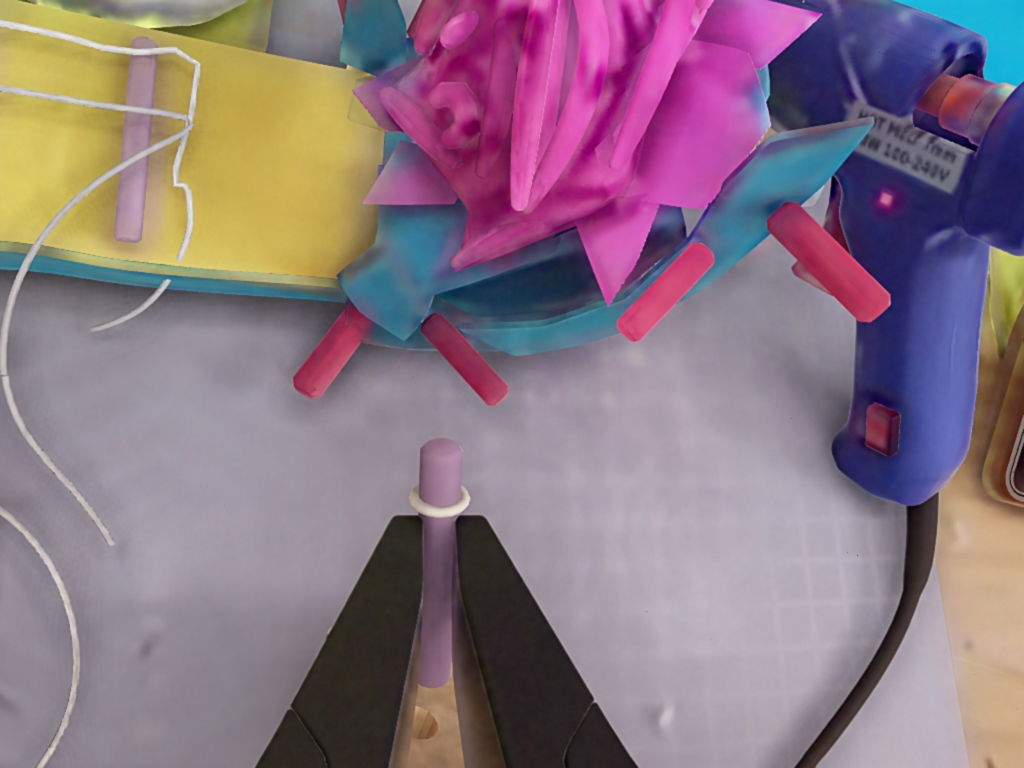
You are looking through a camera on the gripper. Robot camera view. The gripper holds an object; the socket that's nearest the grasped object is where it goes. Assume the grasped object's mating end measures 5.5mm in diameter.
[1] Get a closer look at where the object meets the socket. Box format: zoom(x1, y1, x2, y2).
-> zoom(310, 488, 590, 768)
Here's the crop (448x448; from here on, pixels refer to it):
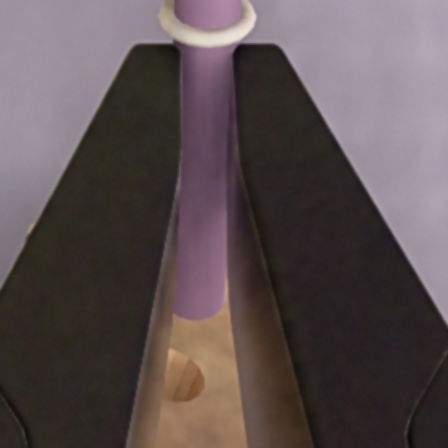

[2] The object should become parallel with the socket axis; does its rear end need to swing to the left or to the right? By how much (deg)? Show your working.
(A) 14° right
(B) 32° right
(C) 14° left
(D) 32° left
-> Leading end at (195, 304)
30 mm back along its center line: (206, 35)
If it were straight, that would be at (304, 26)
The difference has a component of 86.0 px to the left
At about 11.75 px/mm, that's 86.0 / 11.75 = 7.3 mm
Its rear end leans asin(7.3 / 30) = 14° that way, so its leading end points to the right
Answer: A

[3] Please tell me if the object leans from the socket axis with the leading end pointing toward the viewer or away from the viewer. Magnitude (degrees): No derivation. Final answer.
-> away, 12°

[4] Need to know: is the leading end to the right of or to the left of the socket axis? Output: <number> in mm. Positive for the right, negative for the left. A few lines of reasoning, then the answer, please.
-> Leading end at (195, 304), socket at (168, 374)
Gap along the axis ≈ 8.4 mm
Pushed straight in, it lands at (167, 375)
Its miss has a component of 0.7 px to the left
Scale that way ≈ 10.59 px/mm
Offset = 0.7 / 10.59 = 0.1 mm
Answer: -0.1
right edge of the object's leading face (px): (224, 310)
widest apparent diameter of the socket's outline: 76 px
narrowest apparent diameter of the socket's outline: 50 px
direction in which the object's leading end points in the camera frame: [-0.07, 0.89, 0.44]
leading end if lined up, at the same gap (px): (196, 302)
